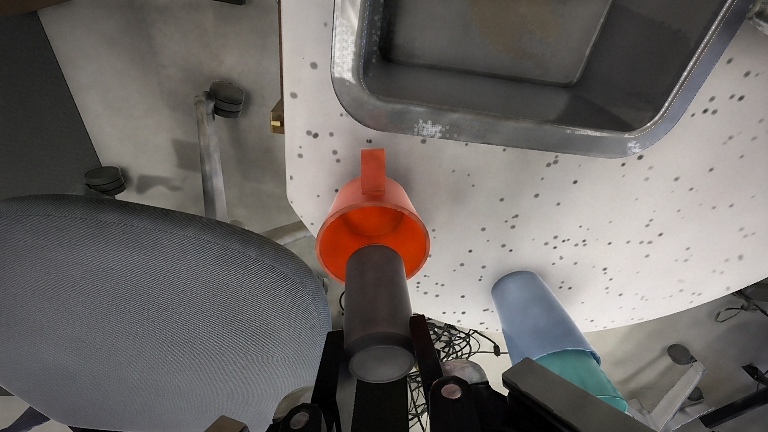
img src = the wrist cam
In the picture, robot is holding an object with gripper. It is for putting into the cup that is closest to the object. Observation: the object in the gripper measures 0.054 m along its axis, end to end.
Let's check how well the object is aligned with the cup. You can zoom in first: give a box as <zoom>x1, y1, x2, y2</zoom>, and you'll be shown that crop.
<zoom>190, 90, 470, 370</zoom>
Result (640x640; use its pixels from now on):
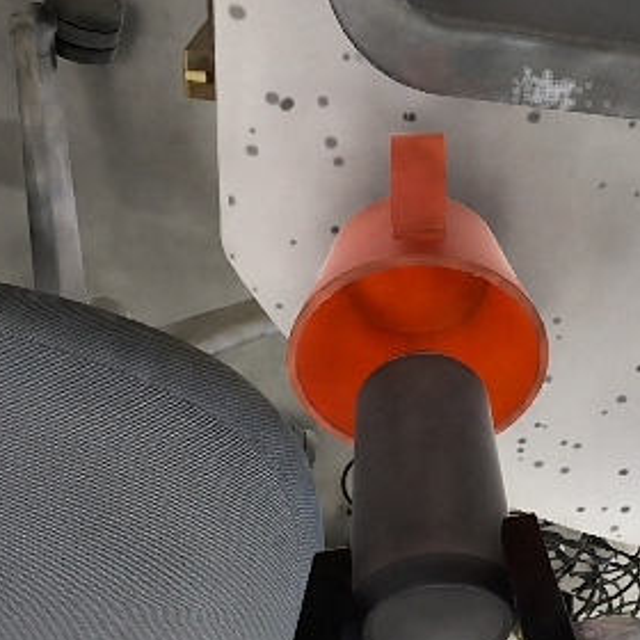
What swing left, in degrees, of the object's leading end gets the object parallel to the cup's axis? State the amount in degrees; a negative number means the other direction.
-1
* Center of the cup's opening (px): [419, 367]
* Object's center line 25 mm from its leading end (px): [427, 484]
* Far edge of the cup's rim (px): [422, 451]
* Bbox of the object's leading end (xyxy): [362, 347, 479, 435]
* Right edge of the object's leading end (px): [479, 389]
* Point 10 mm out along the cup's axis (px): [420, 398]
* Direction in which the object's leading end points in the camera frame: [-0.07, -0.56, 0.83]
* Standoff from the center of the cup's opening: 8.3 mm
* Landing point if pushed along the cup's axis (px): [420, 367]
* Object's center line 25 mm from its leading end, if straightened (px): [424, 485]
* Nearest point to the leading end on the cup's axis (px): [419, 392]
